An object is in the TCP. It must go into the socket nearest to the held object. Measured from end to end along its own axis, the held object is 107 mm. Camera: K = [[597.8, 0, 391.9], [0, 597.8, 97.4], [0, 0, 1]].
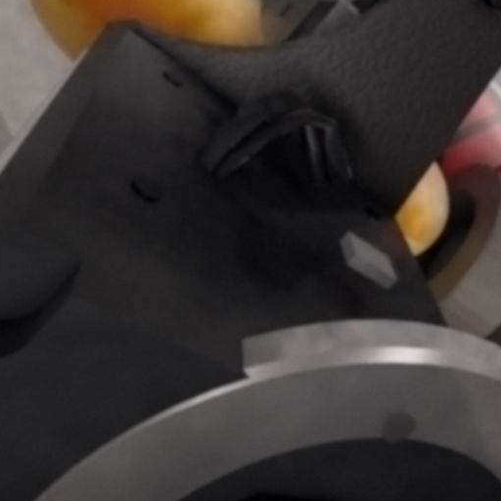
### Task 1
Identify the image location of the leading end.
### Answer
[431, 232]

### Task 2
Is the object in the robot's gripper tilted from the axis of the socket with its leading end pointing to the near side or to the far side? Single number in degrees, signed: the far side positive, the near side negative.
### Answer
1

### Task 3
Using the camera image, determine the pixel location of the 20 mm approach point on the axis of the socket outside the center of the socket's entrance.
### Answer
[375, 191]

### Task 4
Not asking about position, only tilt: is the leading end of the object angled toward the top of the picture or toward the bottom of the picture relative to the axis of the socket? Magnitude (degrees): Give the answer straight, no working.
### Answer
0 degrees

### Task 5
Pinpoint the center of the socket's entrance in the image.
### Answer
[434, 236]

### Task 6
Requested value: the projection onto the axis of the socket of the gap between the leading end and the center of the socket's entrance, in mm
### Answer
1.4 mm

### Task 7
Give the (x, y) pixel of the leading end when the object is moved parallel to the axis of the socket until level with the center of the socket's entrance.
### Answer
[435, 235]

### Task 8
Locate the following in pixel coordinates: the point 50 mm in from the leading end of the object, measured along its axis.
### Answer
[273, 112]
